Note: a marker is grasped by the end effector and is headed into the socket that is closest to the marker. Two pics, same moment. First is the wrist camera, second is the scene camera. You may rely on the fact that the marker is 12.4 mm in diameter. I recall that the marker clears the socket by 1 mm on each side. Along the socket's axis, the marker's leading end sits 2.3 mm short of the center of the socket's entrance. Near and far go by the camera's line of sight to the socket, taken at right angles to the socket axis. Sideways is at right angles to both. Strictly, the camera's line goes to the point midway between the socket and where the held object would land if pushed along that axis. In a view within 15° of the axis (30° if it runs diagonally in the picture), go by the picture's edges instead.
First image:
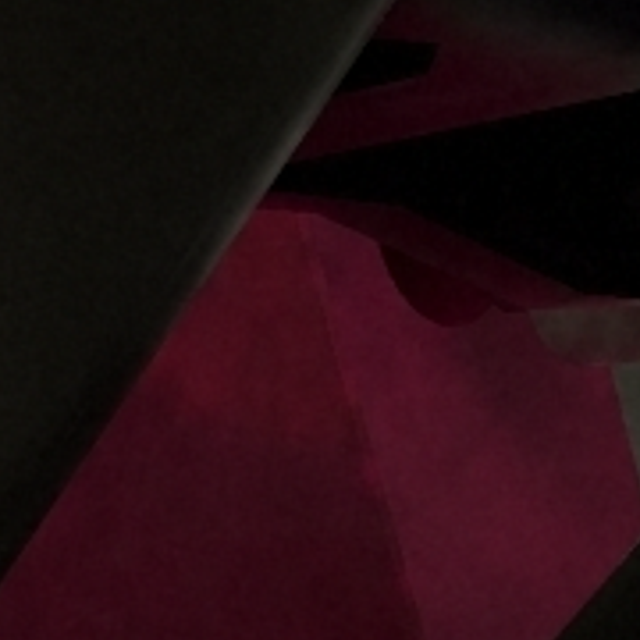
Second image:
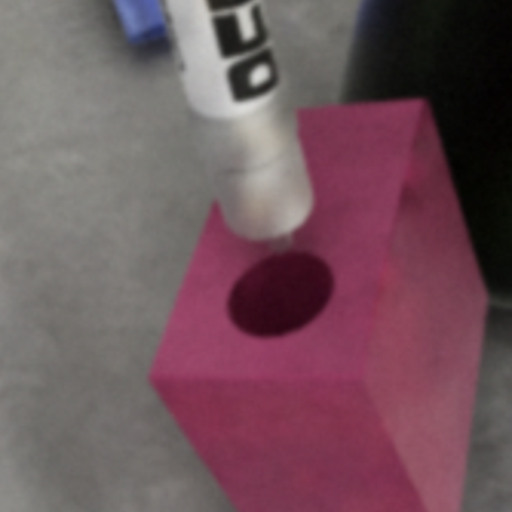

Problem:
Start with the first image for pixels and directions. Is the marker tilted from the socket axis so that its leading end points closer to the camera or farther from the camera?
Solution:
farther

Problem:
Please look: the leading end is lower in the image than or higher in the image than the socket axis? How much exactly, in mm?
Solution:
5 mm lower

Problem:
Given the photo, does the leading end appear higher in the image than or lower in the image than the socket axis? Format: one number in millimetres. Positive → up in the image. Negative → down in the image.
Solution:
-5

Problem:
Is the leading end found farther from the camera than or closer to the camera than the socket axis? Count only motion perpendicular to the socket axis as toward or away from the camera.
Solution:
farther

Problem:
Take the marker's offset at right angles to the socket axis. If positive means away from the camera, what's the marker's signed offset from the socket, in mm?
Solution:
+1 mm
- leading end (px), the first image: (492,290)
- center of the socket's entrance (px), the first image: (443,220)
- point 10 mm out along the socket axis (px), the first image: (565,196)
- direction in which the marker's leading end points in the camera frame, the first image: [-0.80, 0.10, 0.60]
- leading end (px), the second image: (282,249)
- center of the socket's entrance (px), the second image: (280,293)
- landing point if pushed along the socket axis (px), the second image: (288,262)
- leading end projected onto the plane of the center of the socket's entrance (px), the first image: (465,295)
